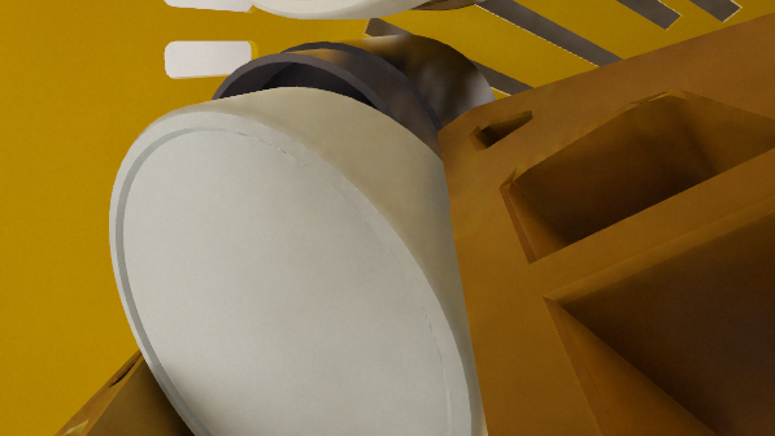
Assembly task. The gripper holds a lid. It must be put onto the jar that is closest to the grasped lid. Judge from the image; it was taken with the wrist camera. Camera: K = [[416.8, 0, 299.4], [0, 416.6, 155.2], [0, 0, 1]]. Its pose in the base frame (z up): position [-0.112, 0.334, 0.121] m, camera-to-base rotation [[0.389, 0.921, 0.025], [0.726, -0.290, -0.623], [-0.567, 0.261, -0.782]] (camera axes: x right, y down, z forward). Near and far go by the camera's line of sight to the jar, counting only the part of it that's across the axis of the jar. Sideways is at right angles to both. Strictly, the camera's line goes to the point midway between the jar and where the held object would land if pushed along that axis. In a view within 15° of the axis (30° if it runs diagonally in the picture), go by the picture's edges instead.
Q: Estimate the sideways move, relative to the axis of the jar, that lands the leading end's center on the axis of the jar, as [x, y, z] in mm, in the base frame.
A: [-10.4, -6.8, 0.0]
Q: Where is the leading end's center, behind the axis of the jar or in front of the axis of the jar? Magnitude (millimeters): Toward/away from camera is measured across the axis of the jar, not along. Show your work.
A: Leading end at (308, 272), jar at (293, 192)
Gap along the axis ≈ 11.5 mm
Pushed straight on, it lands at (346, 239)
Its miss has a component of 16.7 px toward the viewer
Scale that way ≈ 4.39 px/mm
Offset = 16.7 / 4.39 = 3.8 mm
Answer: in front, 3.8 mm
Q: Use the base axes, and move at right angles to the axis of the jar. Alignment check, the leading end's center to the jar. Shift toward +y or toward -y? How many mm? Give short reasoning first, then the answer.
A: Move toward the bottom of the picture ≈ -11.9 mm, along [0.96, 0.27, 0.00]
Move away from the viewer ≈ 3.8 mm, along [0.27, -0.96, 0.00]
y: -11.9 × 0.27 + 3.8 × -0.96 = -6.9 mm
Answer: -y, 6.9 mm
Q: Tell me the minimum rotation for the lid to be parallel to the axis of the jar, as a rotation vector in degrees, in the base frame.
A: [0, 1, 0]
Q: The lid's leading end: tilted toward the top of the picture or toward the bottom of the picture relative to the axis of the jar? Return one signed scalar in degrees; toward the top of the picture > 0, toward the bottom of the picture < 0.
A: -1
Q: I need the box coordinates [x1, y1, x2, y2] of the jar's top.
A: [197, 53, 427, 315]
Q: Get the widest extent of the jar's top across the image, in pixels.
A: 277 px
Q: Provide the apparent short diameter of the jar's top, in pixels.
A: 211 px
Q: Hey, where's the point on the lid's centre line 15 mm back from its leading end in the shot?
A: (238, 331)
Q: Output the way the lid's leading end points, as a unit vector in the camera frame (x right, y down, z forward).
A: [0.57, -0.25, 0.78]
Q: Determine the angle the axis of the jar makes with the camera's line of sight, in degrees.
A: 42°
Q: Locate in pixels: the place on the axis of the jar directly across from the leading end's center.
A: (250, 216)
